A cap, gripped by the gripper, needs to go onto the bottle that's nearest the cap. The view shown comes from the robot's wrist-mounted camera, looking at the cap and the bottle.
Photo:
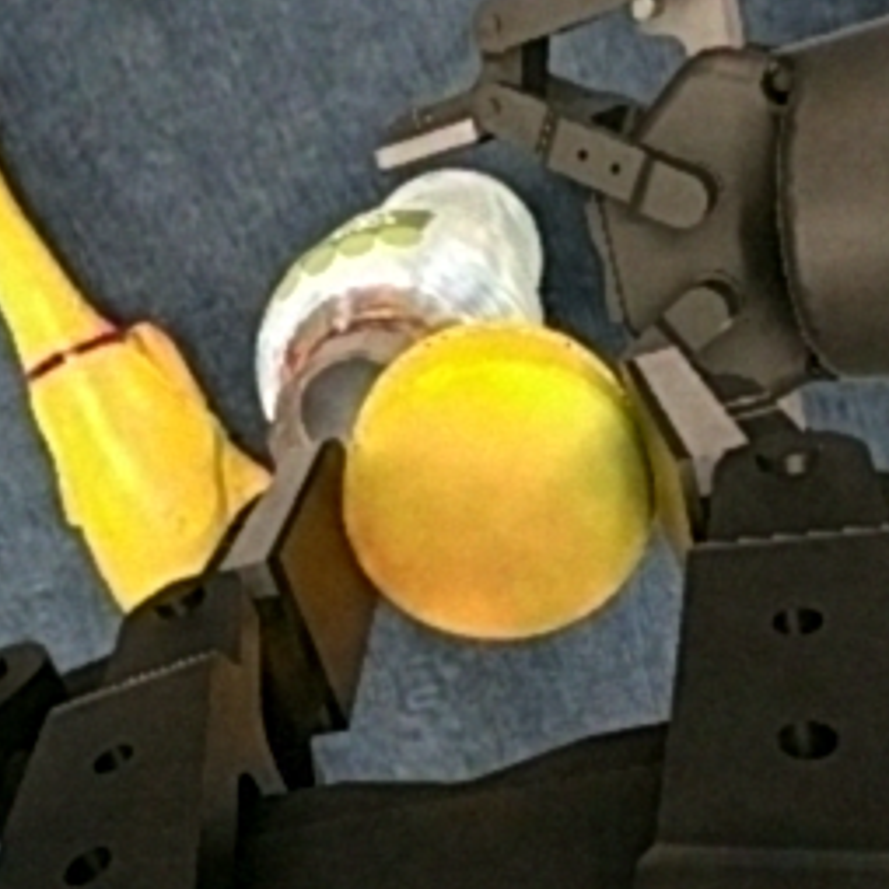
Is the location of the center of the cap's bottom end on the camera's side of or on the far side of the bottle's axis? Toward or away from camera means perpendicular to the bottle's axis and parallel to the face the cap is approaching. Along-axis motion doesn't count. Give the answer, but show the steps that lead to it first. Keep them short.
Leading end at (494, 458), bottle at (361, 443)
Gap along the axis ≈ 26.4 mm
Pushed straight on, it lands at (503, 400)
Its miss has a component of 89.1 px towards the camera
Scale that way ≈ 5.52 px/mm
Offset = 89.1 / 5.52 = 16.1 mm
So: camera's side
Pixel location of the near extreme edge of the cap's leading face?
(546, 328)
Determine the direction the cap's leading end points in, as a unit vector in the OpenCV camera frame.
[0.07, -0.40, 0.91]
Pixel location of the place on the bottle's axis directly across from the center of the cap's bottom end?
(327, 506)
